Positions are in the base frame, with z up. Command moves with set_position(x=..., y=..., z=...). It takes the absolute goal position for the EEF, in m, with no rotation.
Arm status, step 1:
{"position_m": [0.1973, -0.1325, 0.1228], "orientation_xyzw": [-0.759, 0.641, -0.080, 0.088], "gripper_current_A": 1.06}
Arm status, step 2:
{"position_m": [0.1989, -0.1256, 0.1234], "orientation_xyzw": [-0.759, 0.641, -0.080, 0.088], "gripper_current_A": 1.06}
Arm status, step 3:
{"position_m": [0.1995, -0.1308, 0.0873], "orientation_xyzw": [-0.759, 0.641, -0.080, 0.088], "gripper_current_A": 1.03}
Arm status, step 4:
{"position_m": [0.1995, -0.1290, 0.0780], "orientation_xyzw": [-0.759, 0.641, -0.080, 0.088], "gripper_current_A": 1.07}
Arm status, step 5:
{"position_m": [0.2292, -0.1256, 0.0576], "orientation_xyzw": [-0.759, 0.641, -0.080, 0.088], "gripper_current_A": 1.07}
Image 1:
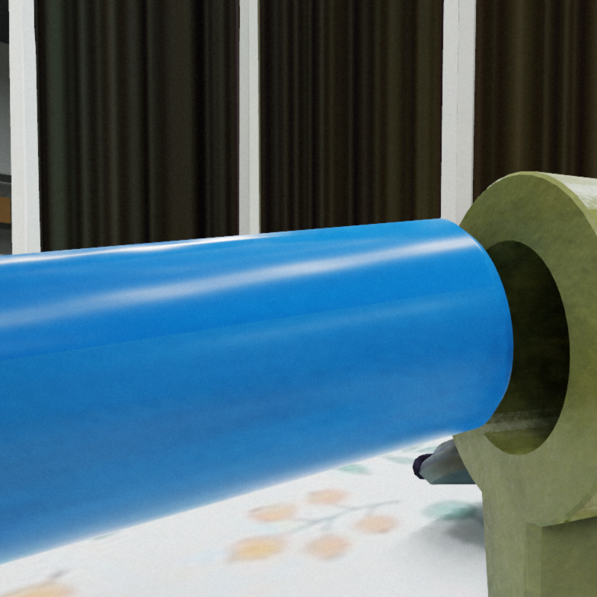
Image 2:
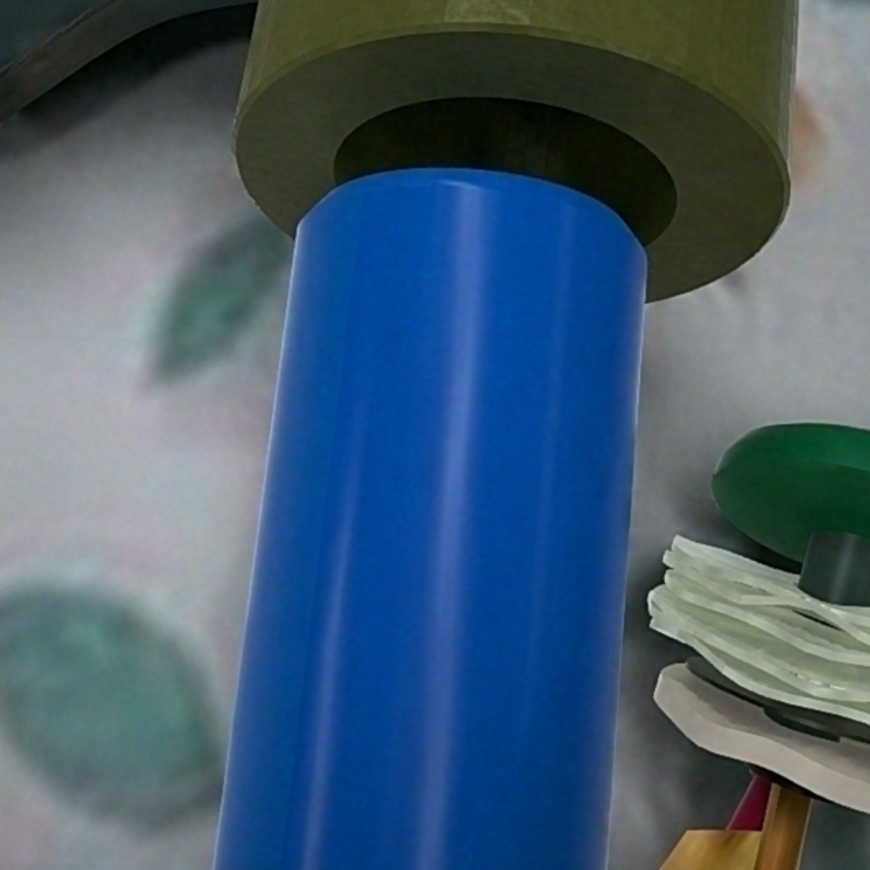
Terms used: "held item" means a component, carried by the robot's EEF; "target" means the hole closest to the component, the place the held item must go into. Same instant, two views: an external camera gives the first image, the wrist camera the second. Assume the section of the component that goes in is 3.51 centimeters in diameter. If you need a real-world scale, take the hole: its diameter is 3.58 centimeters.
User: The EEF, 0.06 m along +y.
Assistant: set_position(x=0.2292, y=-0.0656, z=0.0576)

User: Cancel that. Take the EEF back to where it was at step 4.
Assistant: set_position(x=0.1995, y=-0.1290, z=0.0780)
